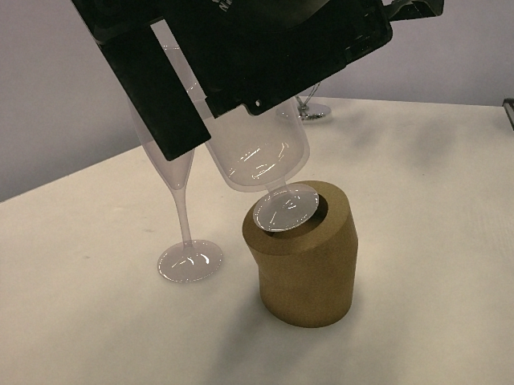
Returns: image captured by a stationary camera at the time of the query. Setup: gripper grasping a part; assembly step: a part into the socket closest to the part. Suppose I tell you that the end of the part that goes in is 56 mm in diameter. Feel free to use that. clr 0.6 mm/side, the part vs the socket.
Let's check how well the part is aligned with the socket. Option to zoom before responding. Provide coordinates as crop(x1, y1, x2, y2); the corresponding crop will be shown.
crop(200, 80, 410, 290)
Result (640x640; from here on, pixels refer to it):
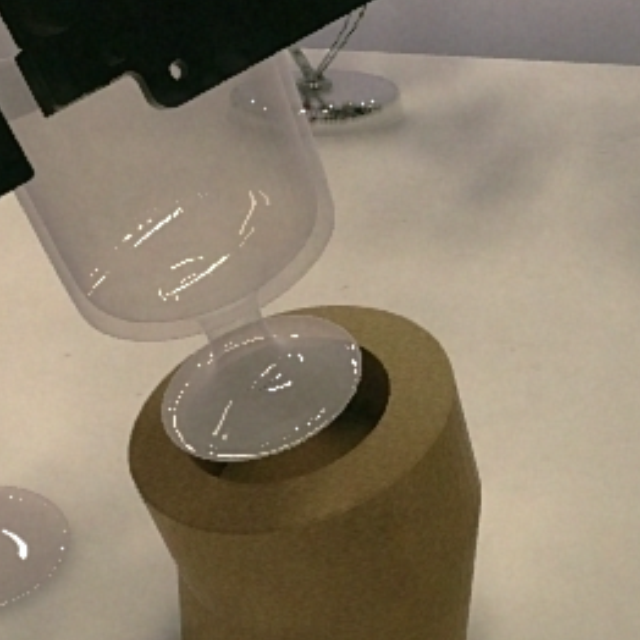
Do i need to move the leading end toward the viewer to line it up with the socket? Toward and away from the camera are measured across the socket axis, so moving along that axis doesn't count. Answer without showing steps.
yes
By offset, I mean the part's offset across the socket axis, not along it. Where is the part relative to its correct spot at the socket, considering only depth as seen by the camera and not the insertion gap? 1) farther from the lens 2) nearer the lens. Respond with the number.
1
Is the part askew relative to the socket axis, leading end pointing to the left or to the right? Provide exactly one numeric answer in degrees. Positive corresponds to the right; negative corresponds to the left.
1
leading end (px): (261, 390)
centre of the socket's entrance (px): (283, 405)
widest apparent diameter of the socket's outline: 216 px
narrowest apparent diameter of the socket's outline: 133 px
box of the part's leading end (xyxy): [166, 325, 362, 464]
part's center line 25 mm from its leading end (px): (231, 317)
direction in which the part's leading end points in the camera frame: [0.36, 0.77, 0.53]
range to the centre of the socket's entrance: 26.9 cm
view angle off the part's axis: 54°
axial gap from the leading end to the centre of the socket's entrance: 2.6 mm
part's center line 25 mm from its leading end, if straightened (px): (233, 317)
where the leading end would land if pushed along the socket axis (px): (264, 397)
